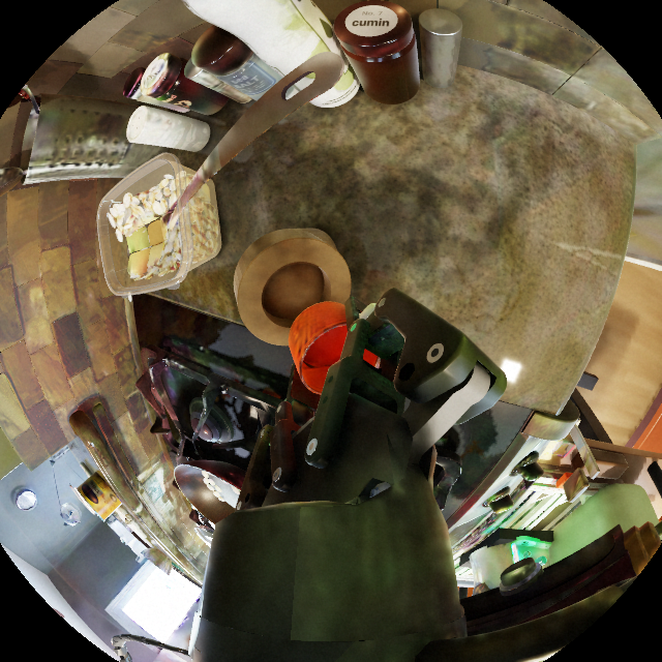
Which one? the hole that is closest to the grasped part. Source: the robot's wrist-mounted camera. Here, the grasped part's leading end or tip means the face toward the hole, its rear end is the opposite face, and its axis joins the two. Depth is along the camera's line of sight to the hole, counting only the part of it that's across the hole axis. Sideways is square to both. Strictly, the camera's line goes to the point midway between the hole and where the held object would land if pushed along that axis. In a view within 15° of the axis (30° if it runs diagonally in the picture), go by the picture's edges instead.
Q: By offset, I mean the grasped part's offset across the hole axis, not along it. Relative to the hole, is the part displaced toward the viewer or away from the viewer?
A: Away from the viewer

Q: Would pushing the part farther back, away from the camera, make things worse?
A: Yes

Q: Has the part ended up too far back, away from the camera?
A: Yes

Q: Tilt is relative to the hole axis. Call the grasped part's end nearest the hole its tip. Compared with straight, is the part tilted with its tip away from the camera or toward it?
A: It's tilted with its tip away from the camera.

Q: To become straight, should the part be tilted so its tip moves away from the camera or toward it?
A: It should be tilted so its tip moves toward the camera.

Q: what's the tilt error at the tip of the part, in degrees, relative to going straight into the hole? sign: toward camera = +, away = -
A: -4.3°
